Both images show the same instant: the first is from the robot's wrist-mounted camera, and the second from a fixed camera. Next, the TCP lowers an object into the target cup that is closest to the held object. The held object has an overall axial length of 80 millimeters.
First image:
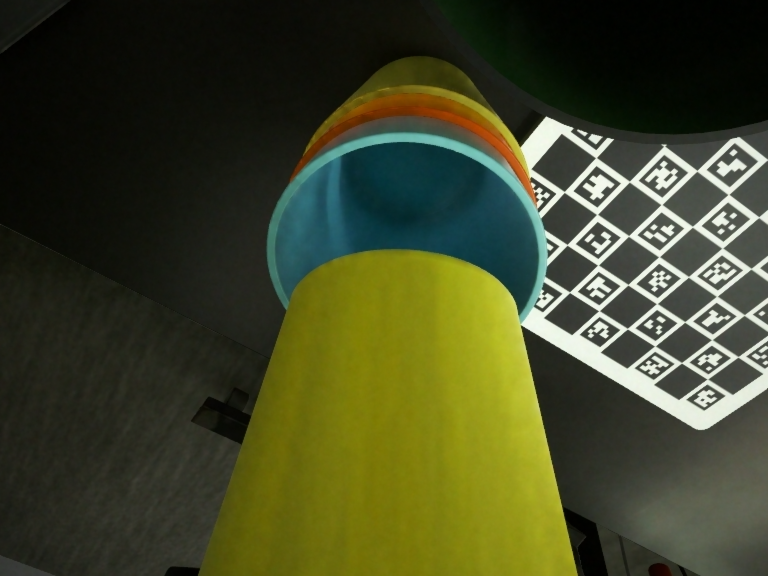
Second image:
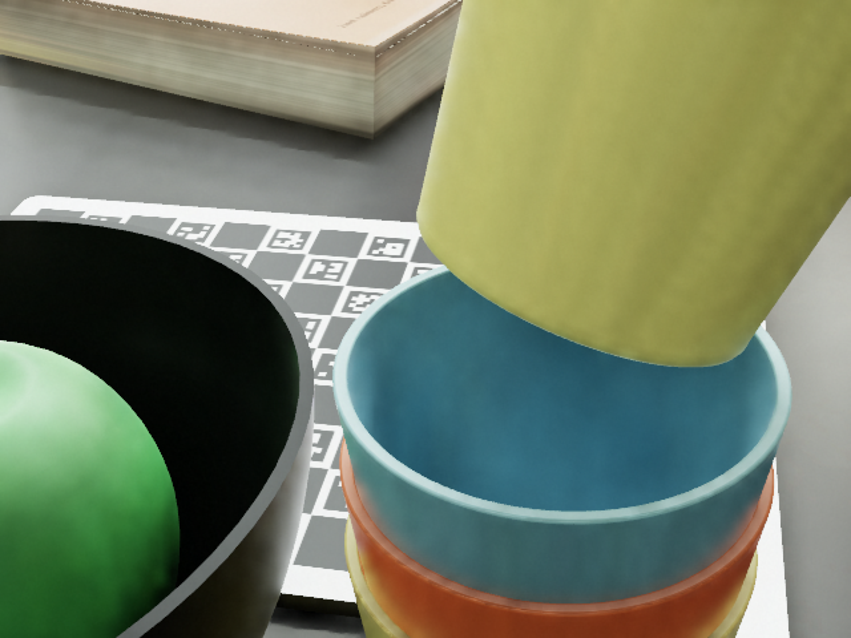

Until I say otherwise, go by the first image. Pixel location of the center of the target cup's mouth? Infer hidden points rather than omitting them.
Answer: [404, 268]

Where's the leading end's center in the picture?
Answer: [402, 312]

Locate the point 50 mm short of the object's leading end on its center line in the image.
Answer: [392, 512]

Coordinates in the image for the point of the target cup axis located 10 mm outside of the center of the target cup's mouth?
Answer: [402, 288]

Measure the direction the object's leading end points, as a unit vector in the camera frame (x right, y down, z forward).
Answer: [0.06, -0.84, 0.55]

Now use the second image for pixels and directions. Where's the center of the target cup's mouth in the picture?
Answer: [558, 363]

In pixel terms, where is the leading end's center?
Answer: [578, 279]

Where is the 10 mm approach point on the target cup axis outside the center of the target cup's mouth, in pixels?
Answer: [560, 315]

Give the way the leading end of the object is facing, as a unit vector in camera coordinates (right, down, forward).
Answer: [-0.33, 0.86, 0.40]

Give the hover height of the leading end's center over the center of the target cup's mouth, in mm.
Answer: 16.1 mm

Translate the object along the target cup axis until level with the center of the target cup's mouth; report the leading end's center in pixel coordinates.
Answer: [573, 358]

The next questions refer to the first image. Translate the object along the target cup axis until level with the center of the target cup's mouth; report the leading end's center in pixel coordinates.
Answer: [405, 277]

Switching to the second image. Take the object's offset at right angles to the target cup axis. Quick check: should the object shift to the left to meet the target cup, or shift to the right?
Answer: It should shift to the left.

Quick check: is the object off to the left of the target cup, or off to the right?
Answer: It's off to the right.

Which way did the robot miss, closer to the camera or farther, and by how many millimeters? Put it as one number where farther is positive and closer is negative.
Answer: +1.9 mm

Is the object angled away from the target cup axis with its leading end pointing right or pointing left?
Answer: Left

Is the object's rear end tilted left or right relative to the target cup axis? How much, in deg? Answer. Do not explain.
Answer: Right, 19.1 degrees

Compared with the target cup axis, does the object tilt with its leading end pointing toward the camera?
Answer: Yes

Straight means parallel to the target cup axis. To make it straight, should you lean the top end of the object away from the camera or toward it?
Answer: toward

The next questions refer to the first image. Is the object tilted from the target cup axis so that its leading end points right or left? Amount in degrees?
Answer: Left, 1.7 degrees

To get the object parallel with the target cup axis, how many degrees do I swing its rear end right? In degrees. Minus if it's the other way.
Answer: -1.7
